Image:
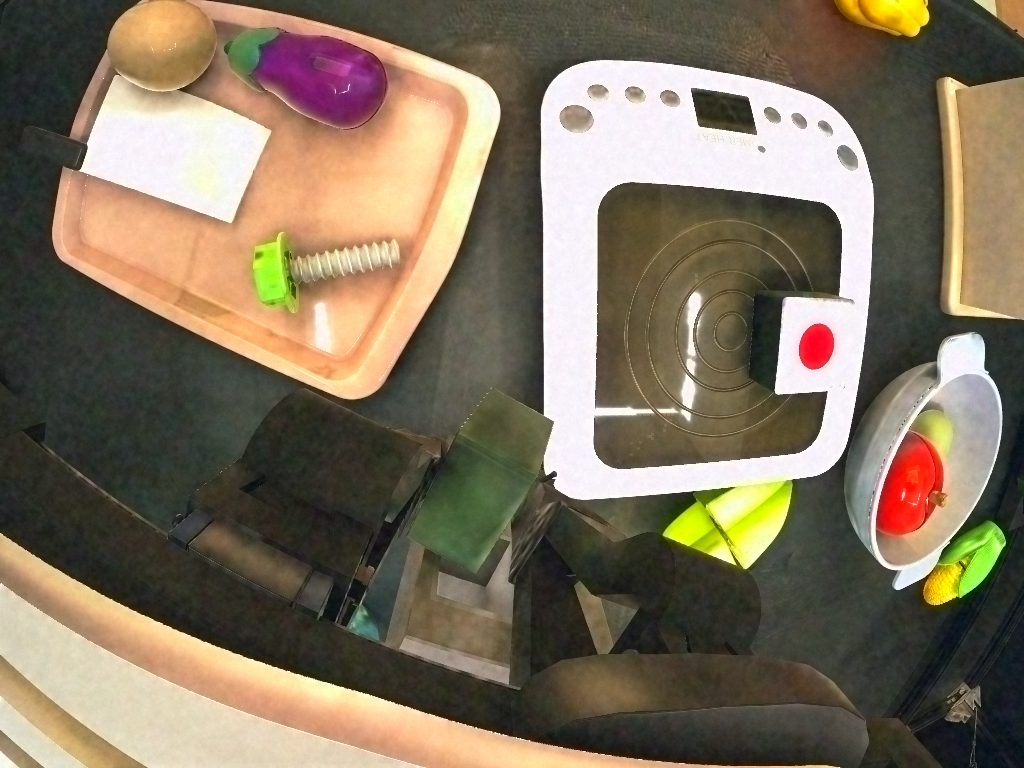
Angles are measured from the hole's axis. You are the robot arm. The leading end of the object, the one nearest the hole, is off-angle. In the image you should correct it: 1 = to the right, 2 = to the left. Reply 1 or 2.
1

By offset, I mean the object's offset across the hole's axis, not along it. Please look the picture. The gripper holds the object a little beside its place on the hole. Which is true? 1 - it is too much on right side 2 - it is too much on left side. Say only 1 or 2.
2

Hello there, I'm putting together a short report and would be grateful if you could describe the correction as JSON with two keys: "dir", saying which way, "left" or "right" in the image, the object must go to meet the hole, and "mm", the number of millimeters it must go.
{"dir": "right", "mm": 11}

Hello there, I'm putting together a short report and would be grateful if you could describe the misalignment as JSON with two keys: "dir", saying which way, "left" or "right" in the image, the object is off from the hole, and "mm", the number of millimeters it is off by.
{"dir": "left", "mm": 11}

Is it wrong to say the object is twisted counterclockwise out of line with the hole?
Yes

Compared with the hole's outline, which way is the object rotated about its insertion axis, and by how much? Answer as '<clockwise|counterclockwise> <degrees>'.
clockwise 11

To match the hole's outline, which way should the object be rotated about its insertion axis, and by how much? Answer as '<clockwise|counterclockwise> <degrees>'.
counterclockwise 11

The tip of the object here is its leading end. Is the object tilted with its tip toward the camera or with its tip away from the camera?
It's tilted 6° with its tip away from the camera.

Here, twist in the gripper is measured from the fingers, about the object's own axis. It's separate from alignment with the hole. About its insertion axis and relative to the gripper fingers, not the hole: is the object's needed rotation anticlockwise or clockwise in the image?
anticlockwise

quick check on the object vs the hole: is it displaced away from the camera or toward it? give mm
away from the camera, 4 mm

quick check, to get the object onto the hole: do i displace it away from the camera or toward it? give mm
toward the camera, 4 mm

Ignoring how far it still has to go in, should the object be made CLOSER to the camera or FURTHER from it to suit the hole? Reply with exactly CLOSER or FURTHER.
CLOSER
